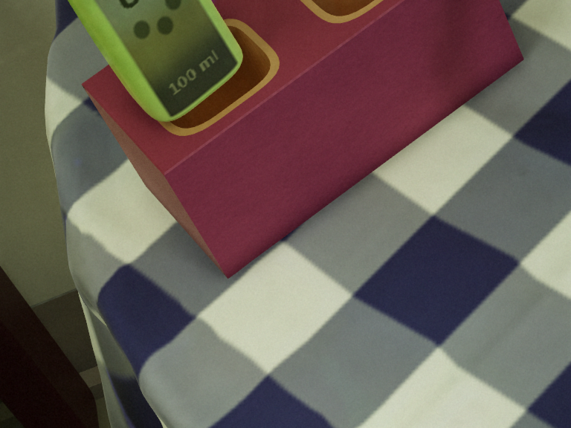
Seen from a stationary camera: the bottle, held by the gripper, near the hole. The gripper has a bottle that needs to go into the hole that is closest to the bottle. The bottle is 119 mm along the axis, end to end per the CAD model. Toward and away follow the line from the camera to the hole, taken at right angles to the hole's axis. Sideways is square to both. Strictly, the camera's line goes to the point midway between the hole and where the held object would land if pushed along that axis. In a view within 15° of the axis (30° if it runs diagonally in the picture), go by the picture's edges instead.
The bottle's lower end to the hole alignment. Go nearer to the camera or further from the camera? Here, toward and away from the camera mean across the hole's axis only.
Nearer

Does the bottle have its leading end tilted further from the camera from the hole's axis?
Yes

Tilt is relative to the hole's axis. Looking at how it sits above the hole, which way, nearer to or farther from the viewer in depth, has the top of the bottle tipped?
Toward the viewer

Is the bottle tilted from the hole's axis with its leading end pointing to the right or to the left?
Right

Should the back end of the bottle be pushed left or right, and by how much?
Right, 3°
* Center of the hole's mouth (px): (207, 76)
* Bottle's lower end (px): (184, 71)
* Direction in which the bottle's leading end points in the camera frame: [0.39, 0.58, 0.71]
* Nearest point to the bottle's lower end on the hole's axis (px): (203, 70)
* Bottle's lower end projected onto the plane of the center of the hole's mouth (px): (188, 77)
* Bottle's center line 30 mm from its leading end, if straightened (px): (150, 11)
